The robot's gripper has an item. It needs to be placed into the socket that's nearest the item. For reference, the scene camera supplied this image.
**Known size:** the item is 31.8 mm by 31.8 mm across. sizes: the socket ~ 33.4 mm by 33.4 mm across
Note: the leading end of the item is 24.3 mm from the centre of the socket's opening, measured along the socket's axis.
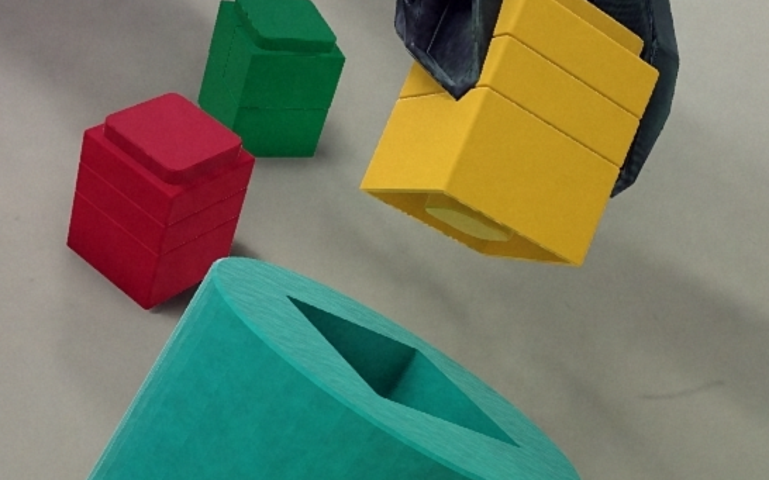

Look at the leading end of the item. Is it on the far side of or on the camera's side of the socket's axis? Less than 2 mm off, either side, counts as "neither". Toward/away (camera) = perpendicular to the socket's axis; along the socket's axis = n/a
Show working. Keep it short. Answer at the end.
Leading end at (465, 226), socket at (401, 370)
Gap along the axis ≈ 24.3 mm
Pushed straight in, it lands at (396, 336)
Its miss has a component of 25.3 px away from the camera
Scale that way ≈ 1.12 px/mm
Offset = 25.3 / 1.12 = 22.6 mm
=> Far side
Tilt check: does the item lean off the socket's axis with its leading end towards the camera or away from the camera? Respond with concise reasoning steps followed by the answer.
If it were straight, the item would be seen about 86° from end-on
It's seen about 101° from end-on
Its rear end leans 101 - 86 = 15° away from the camera, so its leading end points towards the camera
=> Towards
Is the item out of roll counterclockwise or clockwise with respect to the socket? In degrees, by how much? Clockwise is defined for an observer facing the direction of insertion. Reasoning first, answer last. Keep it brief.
Across its leading end, its midline runs from (396, 189) to (530, 261)
Matched to the socket, that would run from (407, 190) to (518, 259)
So it's rolled about 13° clockwise
=> 13 deg clockwise
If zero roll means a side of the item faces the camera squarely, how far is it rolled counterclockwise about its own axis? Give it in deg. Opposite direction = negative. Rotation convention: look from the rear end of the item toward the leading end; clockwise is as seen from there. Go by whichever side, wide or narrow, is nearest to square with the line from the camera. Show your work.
Across its leading end, its midline runs from (396, 189) to (530, 261)
Square to the camera, that would run from (385, 193) to (546, 259)
So it's rolled about 30° counterclockwise
=> 30
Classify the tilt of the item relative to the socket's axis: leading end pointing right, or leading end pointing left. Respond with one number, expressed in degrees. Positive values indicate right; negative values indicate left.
10
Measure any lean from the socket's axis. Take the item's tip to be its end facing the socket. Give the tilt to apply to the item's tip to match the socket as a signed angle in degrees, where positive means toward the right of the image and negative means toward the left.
-10°
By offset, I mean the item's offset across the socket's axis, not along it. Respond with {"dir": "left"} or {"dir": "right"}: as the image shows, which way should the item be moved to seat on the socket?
{"dir": "right"}
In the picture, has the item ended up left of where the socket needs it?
Yes
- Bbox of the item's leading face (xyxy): [357, 188, 582, 267]
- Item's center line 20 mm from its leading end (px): (506, 128)
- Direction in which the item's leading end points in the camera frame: [-0.39, 0.91, -0.09]
